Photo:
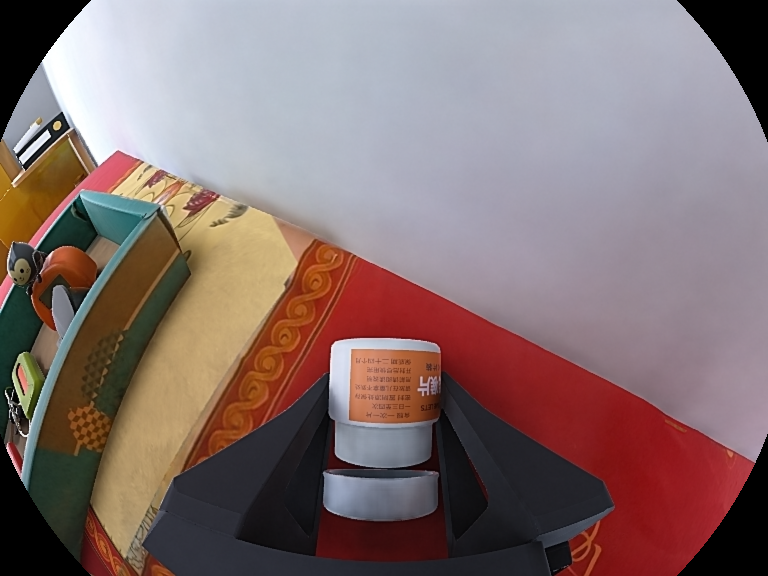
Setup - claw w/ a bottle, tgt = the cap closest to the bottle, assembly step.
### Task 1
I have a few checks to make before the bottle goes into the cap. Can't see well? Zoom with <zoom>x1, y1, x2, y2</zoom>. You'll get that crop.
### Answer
<zoom>260, 280, 500, 520</zoom>
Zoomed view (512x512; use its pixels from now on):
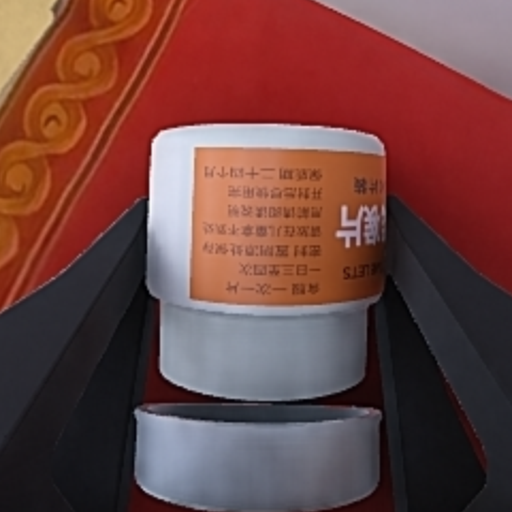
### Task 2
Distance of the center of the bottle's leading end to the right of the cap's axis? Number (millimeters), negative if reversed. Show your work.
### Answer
Leading end at (262, 369), cap at (258, 412)
Gap along the axis ≈ 8.0 mm
Pushed straight in, it lands at (261, 412)
Its miss has a component of 3.4 px right
Scale that way ≈ 5.82 px/mm
Offset = 3.4 / 5.82 = 0.6 mm
Answer: 0.6
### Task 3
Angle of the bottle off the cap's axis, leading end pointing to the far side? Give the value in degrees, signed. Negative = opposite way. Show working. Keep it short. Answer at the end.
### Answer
If it were straight, the bottle would be seen about 89° from end-on
It's seen about 74° from end-on
Its tail end leans 89 - 74 = 15° to the near side, so its leading end points to the far side
Answer: 15
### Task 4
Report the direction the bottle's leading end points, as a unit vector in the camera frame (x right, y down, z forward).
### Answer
[-0.03, 0.95, -0.30]
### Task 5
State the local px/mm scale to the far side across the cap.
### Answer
0.5
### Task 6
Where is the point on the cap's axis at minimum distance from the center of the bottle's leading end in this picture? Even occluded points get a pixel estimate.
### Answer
(259, 369)
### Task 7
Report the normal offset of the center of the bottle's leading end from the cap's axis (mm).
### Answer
0.8
